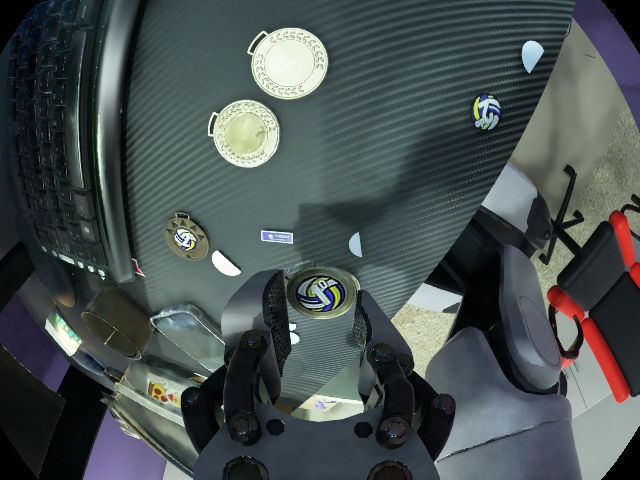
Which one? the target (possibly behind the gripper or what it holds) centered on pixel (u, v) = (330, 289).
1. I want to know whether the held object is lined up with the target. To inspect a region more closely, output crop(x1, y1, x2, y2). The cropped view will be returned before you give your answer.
crop(230, 140, 460, 370)
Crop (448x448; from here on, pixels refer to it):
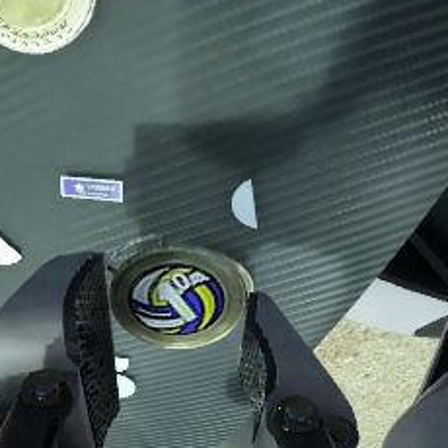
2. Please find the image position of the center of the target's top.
(196,290)
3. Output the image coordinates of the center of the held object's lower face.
(173,294)
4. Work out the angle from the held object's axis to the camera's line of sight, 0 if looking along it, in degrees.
42°
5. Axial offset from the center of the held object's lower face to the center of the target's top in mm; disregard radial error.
30 mm
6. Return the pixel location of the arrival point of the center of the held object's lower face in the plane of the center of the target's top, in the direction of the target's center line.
(178,227)
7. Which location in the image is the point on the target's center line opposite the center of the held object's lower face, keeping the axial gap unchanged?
(194,356)
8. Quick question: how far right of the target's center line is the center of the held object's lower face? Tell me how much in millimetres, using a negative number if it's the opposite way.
-7
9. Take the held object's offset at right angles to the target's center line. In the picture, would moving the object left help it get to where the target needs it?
No
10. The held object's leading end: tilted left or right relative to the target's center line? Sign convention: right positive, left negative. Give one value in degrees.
-1
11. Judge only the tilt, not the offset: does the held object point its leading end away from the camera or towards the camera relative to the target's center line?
Away
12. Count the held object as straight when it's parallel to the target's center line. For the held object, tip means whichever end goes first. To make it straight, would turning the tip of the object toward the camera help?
Yes
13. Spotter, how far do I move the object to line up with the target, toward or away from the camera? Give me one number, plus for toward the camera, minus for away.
-30 mm
